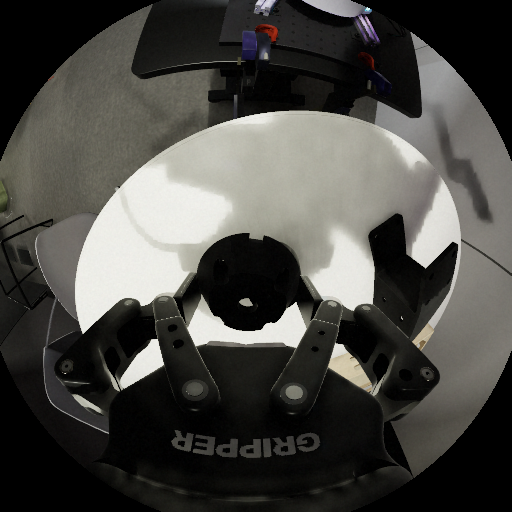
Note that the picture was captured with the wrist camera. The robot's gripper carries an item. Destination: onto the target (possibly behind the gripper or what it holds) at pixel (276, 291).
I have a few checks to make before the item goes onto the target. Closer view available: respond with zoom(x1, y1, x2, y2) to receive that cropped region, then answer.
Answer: zoom(150, 160, 330, 340)
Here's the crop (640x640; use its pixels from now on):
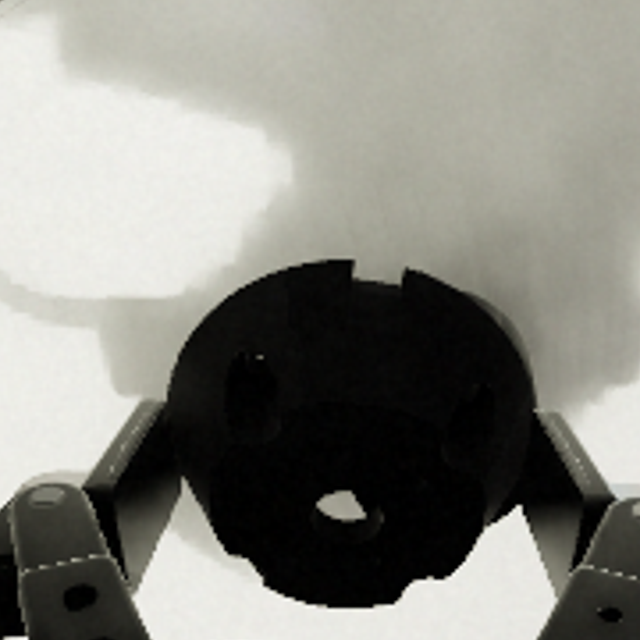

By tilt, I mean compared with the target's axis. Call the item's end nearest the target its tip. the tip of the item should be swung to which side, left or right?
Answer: left

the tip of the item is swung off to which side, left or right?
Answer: right

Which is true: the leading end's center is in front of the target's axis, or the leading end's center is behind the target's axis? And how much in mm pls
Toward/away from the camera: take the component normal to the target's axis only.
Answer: In front, 26.4 mm
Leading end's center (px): (349, 436)
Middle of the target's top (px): (450, 468)
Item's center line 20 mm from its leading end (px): (347, 502)
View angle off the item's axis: 35°
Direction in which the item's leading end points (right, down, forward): [-0.02, -0.45, 0.90]
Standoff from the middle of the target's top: 14.9 mm
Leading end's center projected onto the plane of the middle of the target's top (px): (344, 396)
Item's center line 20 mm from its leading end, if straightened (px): (357, 502)
